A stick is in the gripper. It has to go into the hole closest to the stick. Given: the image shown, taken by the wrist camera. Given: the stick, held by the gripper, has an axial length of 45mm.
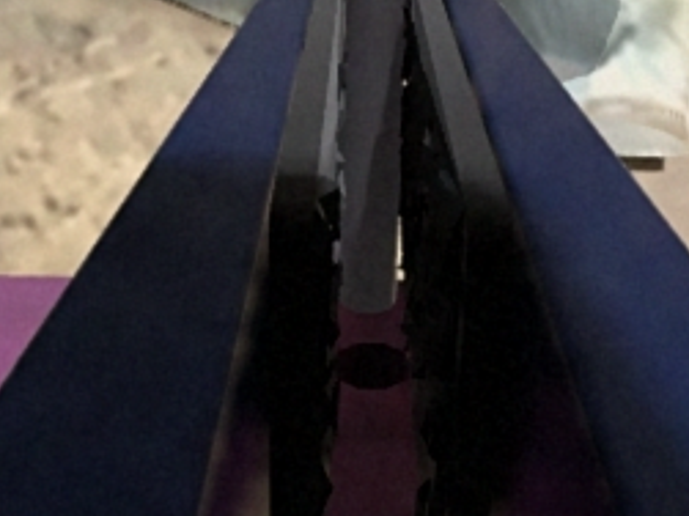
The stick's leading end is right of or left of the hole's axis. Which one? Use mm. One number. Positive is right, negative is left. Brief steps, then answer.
Leading end at [367, 298], hole at [371, 365]
Gap along the axis ≈ 10.5 mm
Pushed straight in, it lands at [366, 386]
Its miss has a component of 4.5 px left
Scale that way ≈ 9.13 px/mm
Offset = 4.5 / 9.13 = 0.5 mm
So: -0.5
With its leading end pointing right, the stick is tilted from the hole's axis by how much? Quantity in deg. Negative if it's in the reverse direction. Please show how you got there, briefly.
Leading end at [367, 298]
30 mm back along its center line: [375, 17]
If it were straight, that would be at [369, 15]
The difference has a component of 5.8 px right
At about 10.59 px/mm, that's 5.8 / 10.59 = 0.5 mm
Its rear end leans asin(0.5 / 30) = 1° that way, so its leading end points left
So: -1
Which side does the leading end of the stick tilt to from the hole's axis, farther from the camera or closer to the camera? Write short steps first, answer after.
If it were straight, the stick would be seen about 61° from end-on
It's seen about 59° from end-on
Its rear end leans 61 - 59 = 2° closer to the camera, so its leading end points farther from the camera
So: farther
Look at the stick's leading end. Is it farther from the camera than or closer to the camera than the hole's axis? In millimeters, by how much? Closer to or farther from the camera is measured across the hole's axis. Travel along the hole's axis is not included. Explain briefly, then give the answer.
Leading end at [367, 298], hole at [371, 365]
Gap along the axis ≈ 10.5 mm
Pushed straight in, it lands at [366, 386]
Its miss has a component of 21.5 px closer to the camera
Scale that way ≈ 5.26 px/mm
Offset = 21.5 / 5.26 = 4.1 mm
So: closer, 4.1 mm
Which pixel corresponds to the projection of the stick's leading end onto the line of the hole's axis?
[372, 280]
